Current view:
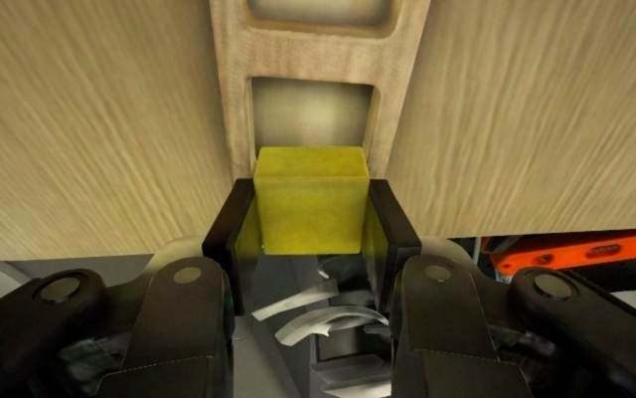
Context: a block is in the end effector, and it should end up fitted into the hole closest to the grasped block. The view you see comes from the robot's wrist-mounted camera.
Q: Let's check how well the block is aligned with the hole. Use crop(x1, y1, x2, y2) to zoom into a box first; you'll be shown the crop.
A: crop(150, 0, 440, 290)
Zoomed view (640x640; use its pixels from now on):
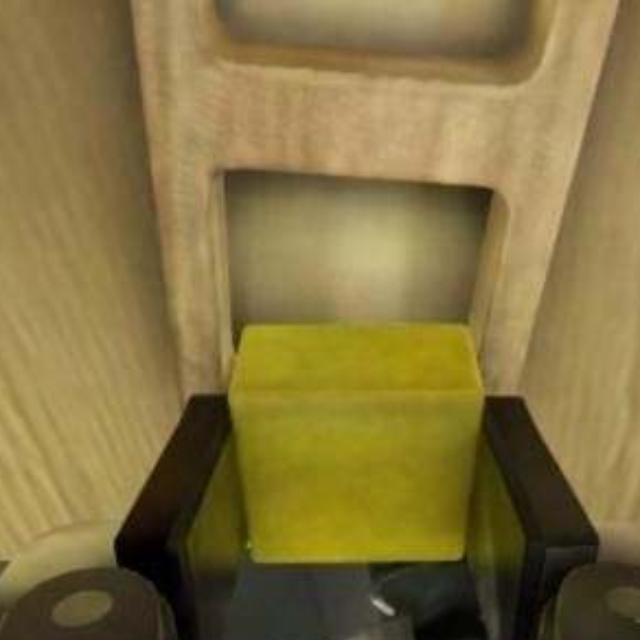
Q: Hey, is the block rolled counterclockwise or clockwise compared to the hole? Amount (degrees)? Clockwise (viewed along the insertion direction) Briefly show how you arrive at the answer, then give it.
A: Across its leading end, its midline runs from (253, 411) to (458, 409)
Matched to the hole, that would run from (252, 404) to (457, 416)
So it's rolled about 4° counterclockwise
=> 4° counterclockwise
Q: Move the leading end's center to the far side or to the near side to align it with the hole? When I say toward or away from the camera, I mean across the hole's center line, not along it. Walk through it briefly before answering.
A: Leading end at (356, 410), hole at (354, 309)
Gap along the axis ≈ 6.2 mm
Pushed straight in, it lands at (356, 385)
Its miss has a component of 76.4 px to the far side
Scale that way ≈ 5.48 px/mm
Offset = 76.4 / 5.48 = 13.9 mm
=> Near side
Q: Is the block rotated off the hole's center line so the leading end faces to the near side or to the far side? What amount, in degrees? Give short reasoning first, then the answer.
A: If it were straight, the block would be seen about 39° from end-on
It's seen about 37° from end-on
Its back end leans 39 - 37 = 2° to the near side, so its leading end points to the far side
=> 2° to the far side
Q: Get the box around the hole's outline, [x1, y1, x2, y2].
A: [207, 164, 519, 418]
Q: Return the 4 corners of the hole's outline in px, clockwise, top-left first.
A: (207, 164), (519, 189), (466, 418), (223, 404)
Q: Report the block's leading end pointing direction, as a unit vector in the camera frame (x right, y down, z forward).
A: [-0.02, -0.63, 0.78]
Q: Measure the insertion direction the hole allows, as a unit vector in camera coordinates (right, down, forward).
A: [-0.02, -0.67, 0.75]
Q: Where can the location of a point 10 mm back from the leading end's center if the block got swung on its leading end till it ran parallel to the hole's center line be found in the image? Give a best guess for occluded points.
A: (356, 455)
